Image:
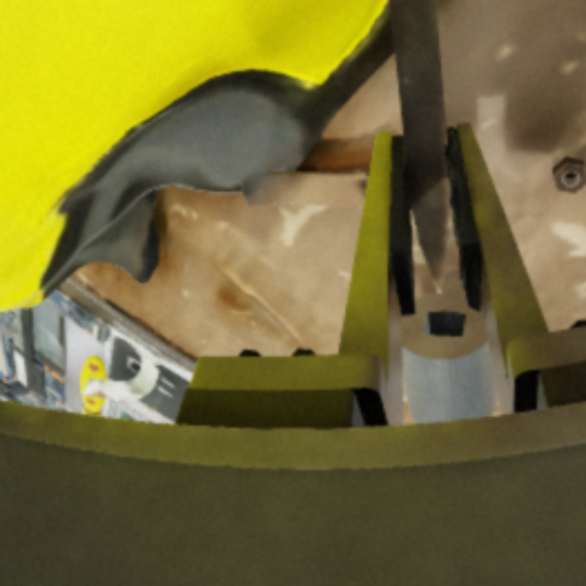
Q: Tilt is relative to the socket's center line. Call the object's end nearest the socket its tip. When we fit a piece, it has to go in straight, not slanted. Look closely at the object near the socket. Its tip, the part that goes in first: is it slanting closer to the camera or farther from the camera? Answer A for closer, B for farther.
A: B

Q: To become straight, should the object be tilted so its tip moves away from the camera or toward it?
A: It should be tilted so its tip moves toward the camera.

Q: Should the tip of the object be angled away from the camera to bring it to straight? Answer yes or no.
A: no

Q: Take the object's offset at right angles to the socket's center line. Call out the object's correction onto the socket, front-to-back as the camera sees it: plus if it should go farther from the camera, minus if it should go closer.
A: +1.8 mm

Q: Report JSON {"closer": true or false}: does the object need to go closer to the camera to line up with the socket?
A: {"closer": false}
